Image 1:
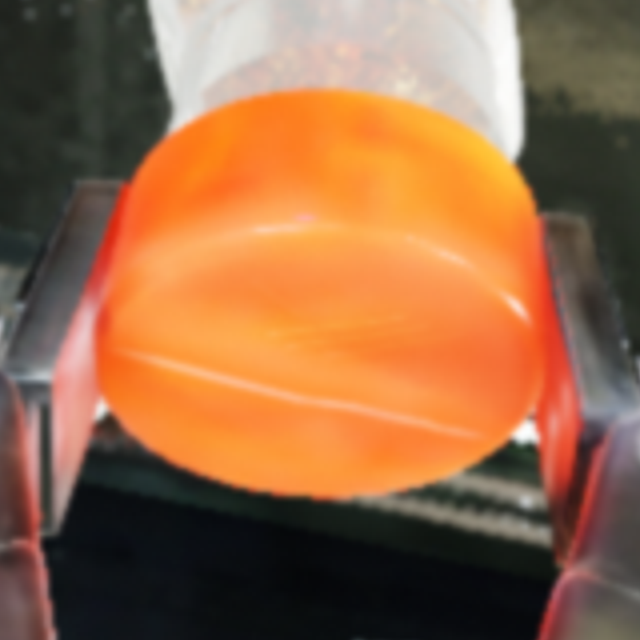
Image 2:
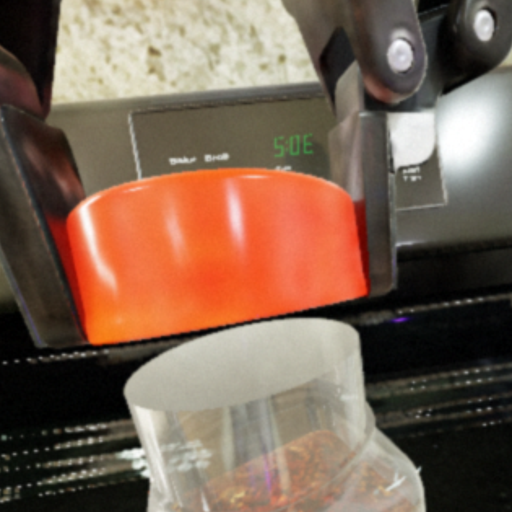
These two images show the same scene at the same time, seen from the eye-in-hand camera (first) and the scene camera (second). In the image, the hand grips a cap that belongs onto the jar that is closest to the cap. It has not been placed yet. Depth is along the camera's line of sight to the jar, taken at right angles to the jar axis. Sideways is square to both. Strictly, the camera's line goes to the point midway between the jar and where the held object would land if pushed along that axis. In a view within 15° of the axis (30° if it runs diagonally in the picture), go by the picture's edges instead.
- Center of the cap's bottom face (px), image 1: (331, 235)
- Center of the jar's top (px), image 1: (334, 197)
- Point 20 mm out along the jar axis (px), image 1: (329, 299)
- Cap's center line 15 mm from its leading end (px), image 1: (323, 331)
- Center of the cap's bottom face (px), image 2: (246, 316)
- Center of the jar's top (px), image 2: (252, 349)
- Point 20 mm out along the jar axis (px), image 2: (234, 263)
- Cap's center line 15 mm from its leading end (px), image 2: (234, 250)
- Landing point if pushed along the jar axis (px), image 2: (253, 349)
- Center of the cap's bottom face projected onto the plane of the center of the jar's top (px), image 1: (333, 198)
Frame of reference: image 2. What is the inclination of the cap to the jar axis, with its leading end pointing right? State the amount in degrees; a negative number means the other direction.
-1
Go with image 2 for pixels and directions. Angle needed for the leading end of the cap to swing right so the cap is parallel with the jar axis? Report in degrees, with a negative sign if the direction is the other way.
+1
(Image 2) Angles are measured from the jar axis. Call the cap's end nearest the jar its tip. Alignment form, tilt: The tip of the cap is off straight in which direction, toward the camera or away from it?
The tip is off straight by 11° toward the camera.
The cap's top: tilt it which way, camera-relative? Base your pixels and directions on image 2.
Toward the camera.
